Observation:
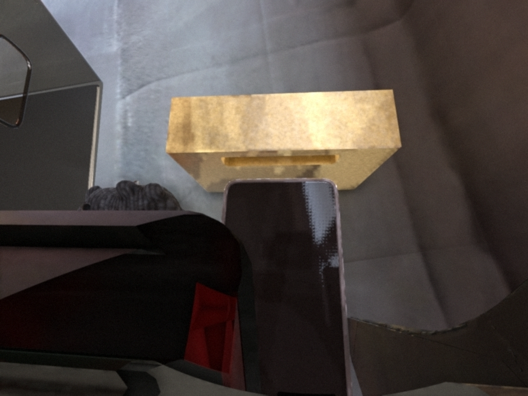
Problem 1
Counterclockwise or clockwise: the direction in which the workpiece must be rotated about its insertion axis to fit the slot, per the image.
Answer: clockwise
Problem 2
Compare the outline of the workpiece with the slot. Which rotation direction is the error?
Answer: Counterclockwise
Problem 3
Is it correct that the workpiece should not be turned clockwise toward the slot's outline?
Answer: No
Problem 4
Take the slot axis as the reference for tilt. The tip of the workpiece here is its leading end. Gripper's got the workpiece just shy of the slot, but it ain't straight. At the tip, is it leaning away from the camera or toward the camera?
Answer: Away
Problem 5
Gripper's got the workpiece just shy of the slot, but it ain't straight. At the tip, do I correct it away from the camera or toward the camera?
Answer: Toward
